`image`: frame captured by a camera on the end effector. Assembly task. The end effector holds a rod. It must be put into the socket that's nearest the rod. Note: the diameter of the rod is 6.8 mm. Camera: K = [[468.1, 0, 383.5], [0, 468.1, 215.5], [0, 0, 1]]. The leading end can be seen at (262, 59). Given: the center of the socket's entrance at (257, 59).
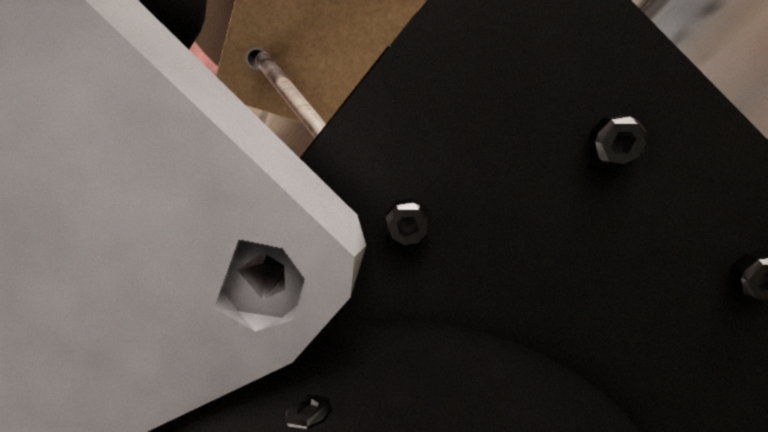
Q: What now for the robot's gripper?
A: Tilt the rod's tail end 25° to the left and 5° nearer to the camera, pivoting on its leading end. Shift the rod 2.1 mm to the left and 1.5 mm further from the camera. Then push it straight in.
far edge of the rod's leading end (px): (261, 66)
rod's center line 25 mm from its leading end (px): (286, 89)
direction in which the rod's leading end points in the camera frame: [-0.53, -0.66, 0.53]
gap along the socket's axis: 3.0 mm
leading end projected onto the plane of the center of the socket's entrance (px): (262, 56)
